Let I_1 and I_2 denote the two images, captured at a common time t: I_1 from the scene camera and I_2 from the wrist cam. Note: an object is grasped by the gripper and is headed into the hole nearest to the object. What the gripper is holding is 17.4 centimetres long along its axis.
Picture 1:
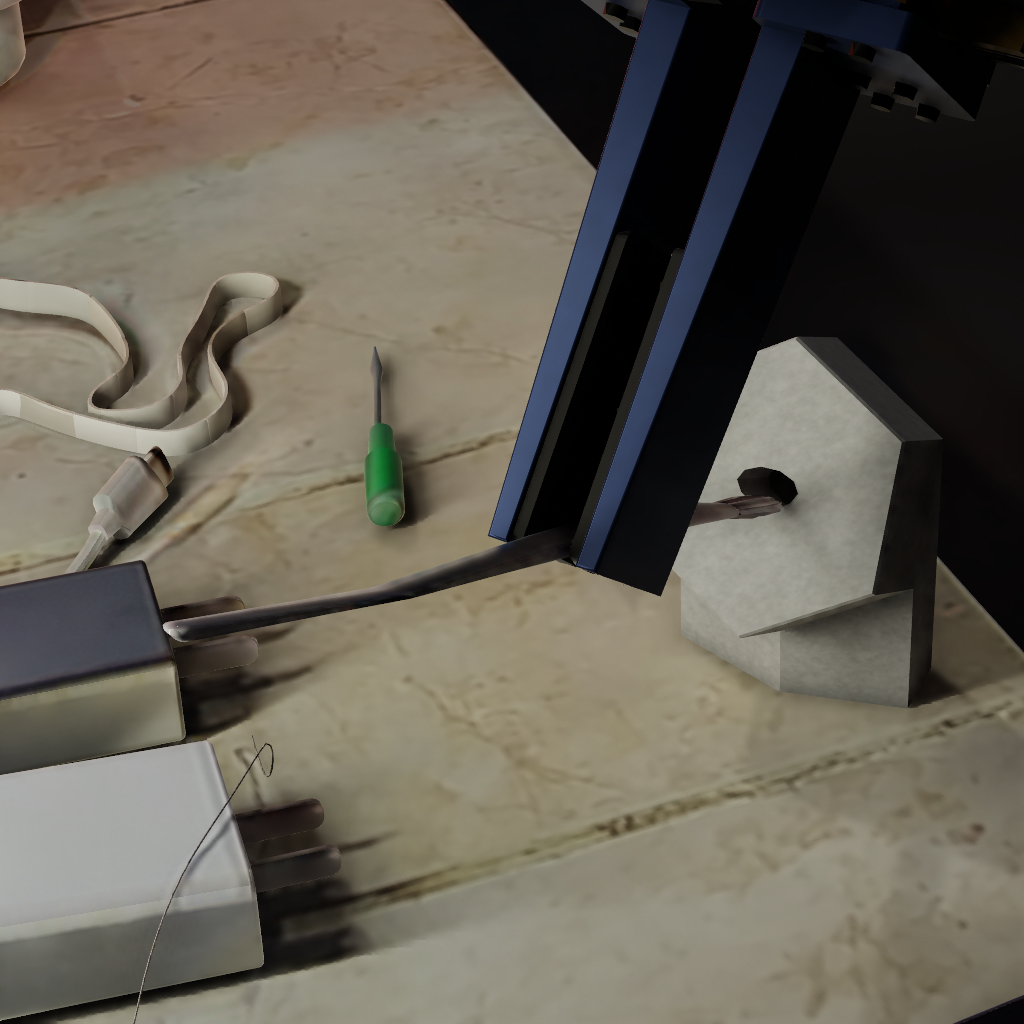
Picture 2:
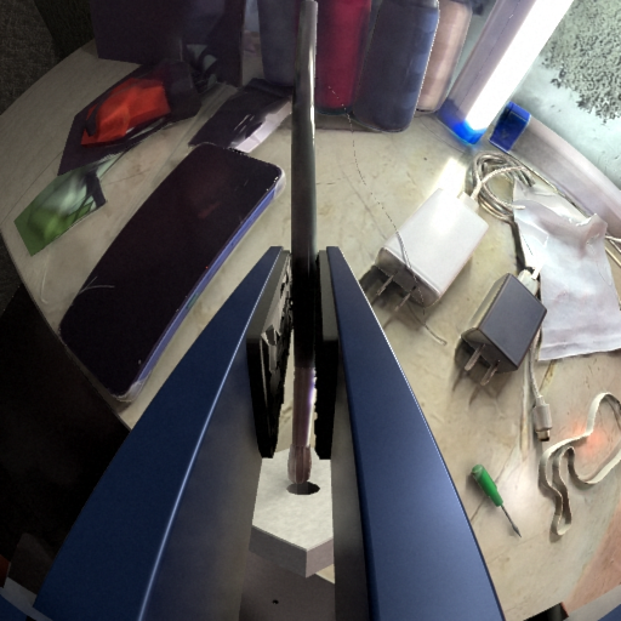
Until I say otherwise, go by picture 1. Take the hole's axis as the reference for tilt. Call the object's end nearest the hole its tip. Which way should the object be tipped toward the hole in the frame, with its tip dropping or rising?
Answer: dropping

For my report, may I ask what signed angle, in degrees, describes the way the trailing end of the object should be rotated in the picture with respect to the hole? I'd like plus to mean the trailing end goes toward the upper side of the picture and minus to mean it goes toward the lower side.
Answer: +3°

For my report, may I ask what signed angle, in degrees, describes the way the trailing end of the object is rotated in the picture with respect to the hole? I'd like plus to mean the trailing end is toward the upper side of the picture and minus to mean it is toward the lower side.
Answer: -3°

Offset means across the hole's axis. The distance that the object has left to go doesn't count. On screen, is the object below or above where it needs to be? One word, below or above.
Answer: below

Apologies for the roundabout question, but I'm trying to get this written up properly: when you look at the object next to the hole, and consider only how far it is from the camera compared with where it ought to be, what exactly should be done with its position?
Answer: Move it farther from the camera
